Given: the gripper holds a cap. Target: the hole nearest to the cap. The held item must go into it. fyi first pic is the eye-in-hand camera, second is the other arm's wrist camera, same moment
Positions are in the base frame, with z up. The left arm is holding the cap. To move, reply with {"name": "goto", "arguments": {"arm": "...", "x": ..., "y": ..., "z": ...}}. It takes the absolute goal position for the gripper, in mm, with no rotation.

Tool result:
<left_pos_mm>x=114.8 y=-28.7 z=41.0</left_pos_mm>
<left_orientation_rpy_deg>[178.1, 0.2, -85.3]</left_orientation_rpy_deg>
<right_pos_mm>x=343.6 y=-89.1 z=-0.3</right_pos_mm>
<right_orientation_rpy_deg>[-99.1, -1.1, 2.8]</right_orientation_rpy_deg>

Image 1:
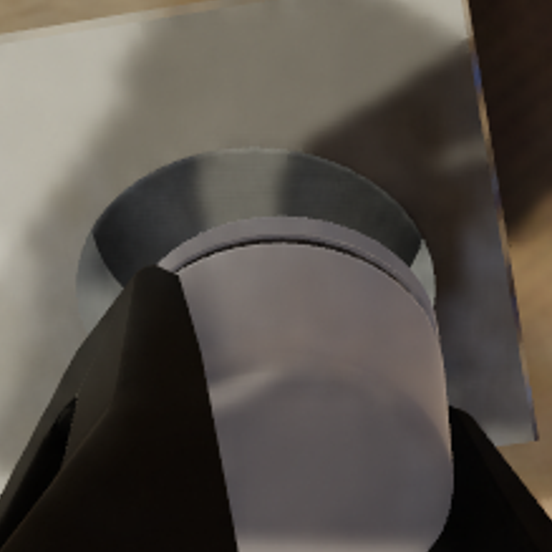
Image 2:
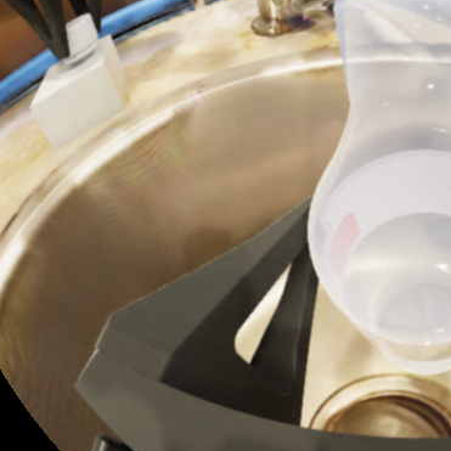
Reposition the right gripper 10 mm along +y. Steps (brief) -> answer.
Now at x=343.6 y=-89.1 z=-0.3
Move by x=0.0 y=10.0 z=0.0
x: 343.6 + 0.0 = 343.6
y: -89.1 + 10.0 = -79.1
z: -0.3 + 0.0 = -0.3
Answer: {"name": "goto", "arguments": {"arm": "right", "x": 343.6, "y": -79.1, "z": -0.3}}
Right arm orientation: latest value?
[-99.1, -1.1, 2.8]
